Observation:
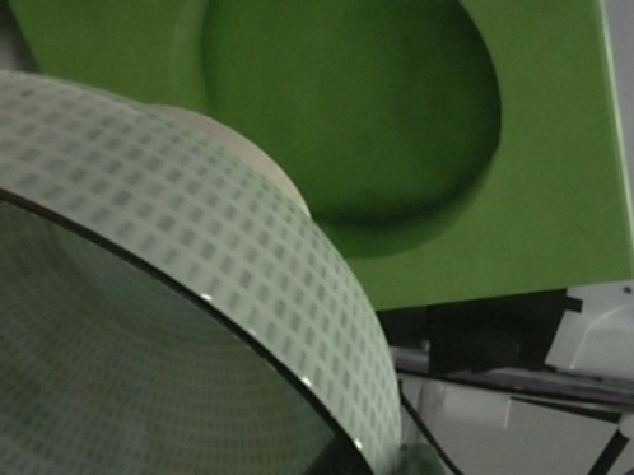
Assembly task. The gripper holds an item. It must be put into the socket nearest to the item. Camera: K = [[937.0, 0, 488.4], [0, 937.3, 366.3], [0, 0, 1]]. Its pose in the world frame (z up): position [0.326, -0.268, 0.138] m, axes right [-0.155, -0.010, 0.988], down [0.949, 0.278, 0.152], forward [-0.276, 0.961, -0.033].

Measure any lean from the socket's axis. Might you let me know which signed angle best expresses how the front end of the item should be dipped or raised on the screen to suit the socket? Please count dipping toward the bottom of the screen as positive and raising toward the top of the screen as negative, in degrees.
+13.1°

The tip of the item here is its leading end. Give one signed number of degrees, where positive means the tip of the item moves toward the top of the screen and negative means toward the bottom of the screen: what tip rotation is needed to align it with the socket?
-13.1

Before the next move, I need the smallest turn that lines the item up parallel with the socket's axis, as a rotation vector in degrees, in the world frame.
[-3, -4, -14]

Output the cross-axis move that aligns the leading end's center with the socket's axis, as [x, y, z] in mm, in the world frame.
[0.3, 0.4, 11.1]

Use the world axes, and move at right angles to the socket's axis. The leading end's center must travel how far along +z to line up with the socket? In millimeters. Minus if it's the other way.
11.1

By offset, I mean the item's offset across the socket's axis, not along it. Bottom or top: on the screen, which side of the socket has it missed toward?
top

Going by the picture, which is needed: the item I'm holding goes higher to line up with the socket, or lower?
lower

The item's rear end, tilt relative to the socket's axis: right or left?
Left

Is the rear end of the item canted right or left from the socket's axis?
Left

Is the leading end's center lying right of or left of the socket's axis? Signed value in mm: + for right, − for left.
-11.0
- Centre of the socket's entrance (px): (334, 110)
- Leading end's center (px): (198, 212)
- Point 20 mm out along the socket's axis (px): (312, 142)
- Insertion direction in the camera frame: [0.12, -0.58, 0.81]
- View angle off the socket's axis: 25.5°
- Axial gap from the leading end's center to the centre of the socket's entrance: 60.2 mm
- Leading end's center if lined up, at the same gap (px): (255, 222)
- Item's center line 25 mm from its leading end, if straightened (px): (143, 277)
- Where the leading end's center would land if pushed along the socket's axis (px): (289, 102)
